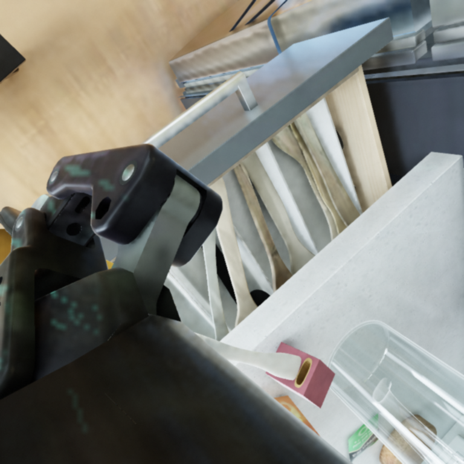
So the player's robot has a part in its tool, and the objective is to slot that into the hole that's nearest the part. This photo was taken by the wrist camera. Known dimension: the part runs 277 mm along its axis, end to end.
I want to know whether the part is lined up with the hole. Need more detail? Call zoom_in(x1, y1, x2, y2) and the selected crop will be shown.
zoom_in(230, 320, 340, 430)
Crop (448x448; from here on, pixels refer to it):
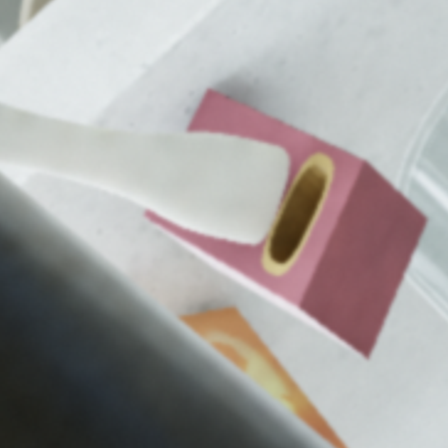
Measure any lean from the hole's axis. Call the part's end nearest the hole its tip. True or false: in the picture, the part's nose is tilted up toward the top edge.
True
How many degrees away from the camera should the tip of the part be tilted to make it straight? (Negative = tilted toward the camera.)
-6°
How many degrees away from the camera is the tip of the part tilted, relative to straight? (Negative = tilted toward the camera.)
6°
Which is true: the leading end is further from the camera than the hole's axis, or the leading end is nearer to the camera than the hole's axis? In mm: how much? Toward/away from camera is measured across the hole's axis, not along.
Further, 3.0 mm
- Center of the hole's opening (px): (298, 213)
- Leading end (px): (273, 196)
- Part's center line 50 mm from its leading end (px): (150, 169)
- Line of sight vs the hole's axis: 32 deg
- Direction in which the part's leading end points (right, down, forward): [0.65, 0.39, 0.65]
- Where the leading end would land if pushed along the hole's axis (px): (287, 208)
